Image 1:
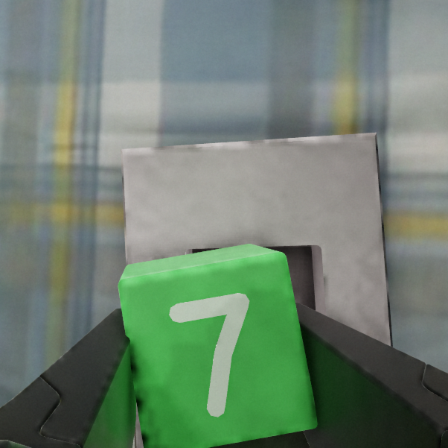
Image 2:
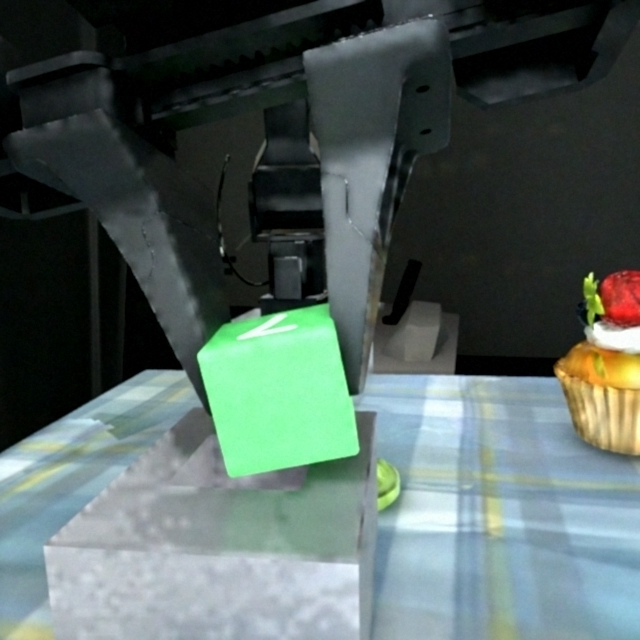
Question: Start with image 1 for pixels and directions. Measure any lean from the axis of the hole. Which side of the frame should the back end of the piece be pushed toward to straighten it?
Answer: Left

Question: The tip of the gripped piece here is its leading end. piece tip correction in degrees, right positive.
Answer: 10

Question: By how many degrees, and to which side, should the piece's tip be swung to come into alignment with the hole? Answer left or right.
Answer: 10 degrees, right

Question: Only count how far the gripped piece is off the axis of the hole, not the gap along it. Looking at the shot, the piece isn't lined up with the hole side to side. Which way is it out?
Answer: Left

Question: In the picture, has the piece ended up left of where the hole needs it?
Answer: Yes

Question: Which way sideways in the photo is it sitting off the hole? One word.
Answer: left

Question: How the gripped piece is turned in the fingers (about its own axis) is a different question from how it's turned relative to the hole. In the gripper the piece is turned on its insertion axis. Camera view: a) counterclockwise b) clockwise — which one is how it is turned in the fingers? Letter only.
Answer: a

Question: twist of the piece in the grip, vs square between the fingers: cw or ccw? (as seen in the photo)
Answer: ccw

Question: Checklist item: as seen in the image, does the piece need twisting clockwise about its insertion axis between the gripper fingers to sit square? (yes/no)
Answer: Yes

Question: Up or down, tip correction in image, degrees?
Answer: Up 3°

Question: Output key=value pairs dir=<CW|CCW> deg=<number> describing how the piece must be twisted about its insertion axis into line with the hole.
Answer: dir=CW deg=7

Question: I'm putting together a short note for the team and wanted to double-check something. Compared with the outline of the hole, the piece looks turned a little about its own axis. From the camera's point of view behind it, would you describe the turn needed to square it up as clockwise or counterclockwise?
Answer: Clockwise
